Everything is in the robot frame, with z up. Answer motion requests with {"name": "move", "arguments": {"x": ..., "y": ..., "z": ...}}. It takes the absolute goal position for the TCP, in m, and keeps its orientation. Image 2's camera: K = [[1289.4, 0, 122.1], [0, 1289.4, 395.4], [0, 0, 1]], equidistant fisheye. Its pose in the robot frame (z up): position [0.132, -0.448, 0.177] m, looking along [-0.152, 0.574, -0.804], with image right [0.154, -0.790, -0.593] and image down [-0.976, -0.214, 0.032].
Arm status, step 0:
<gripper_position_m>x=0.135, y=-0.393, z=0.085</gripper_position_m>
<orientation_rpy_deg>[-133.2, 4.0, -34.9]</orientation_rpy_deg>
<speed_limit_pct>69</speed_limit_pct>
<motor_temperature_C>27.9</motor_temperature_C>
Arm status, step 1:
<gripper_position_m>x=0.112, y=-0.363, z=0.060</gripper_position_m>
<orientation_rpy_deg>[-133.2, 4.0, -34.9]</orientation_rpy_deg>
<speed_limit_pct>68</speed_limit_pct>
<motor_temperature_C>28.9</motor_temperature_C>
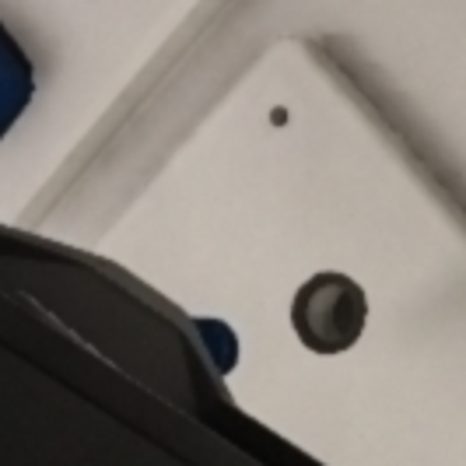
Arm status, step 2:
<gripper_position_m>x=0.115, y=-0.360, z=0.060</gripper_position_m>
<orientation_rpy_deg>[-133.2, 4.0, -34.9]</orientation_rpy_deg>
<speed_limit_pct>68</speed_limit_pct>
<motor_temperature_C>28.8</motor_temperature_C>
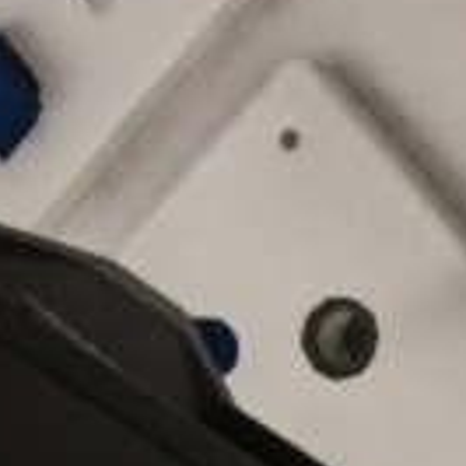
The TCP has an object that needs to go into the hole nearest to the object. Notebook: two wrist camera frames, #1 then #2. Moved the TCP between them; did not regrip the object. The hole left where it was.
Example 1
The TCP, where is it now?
x=0.115, y=-0.360, z=0.060
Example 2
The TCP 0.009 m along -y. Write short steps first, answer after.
Now at x=0.115, y=-0.360, z=0.060
Move by x=0.000, y=-0.009, z=0.000
x: 0.115 + 0.000 = 0.115
y: -0.360 - 0.009 = -0.369
z: 0.060 + 0.000 = 0.060
=> {"name": "move", "arguments": {"x": 0.115, "y": -0.369, "z": 0.060}}
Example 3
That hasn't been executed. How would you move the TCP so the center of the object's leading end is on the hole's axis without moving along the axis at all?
{"name": "move", "arguments": {"x": 0.117, "y": -0.361, "z": 0.060}}
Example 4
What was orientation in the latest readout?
[-133.2, 4.0, -34.9]
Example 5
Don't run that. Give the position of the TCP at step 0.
x=0.135, y=-0.393, z=0.085
